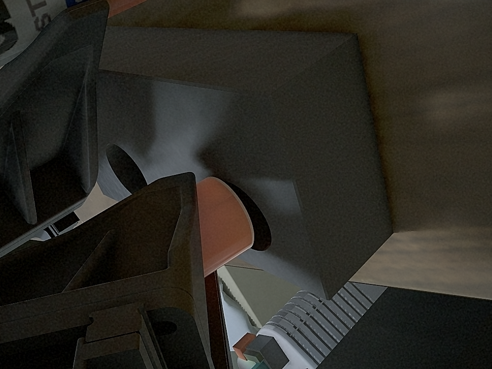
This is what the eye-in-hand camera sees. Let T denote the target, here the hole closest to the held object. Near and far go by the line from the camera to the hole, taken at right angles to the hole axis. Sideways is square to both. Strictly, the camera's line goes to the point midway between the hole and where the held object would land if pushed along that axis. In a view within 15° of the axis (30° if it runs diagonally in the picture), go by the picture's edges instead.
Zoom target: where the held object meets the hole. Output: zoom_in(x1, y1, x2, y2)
zoom_in(180, 170, 330, 320)
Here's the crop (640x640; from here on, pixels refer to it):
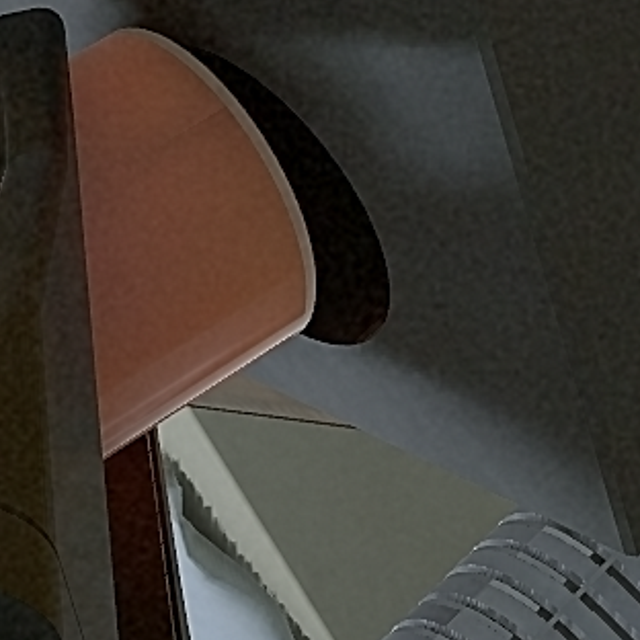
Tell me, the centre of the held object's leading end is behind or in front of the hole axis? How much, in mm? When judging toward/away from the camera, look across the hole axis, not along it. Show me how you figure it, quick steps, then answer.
Leading end at (202, 184), hole at (252, 197)
Gap along the axis ≈ 1.9 mm
Pushed straight in, it lands at (219, 170)
Its miss has a component of 8.7 px away from the viewer
Scale that way ≈ 5.71 px/mm
Offset = 8.7 / 5.71 = 1.5 mm
Answer: 1.5 mm behind
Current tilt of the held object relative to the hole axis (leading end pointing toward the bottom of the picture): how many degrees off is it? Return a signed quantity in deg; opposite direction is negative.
7
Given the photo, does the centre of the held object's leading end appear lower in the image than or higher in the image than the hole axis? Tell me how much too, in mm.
3.2 mm higher
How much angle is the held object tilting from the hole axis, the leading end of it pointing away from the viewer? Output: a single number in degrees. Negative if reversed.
-1
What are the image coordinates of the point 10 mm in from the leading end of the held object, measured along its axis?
(99, 247)
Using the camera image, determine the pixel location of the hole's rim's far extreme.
(192, 244)
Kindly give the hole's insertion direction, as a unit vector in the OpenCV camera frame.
[0.69, -0.54, 0.48]
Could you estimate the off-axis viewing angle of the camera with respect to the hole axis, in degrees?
64
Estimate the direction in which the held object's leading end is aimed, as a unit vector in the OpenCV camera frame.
[0.76, -0.45, 0.47]
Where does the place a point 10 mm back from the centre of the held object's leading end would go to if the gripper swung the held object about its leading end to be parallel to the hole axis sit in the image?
(109, 259)
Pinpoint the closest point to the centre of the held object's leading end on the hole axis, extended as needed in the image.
(235, 211)
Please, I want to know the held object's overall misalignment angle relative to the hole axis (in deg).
7
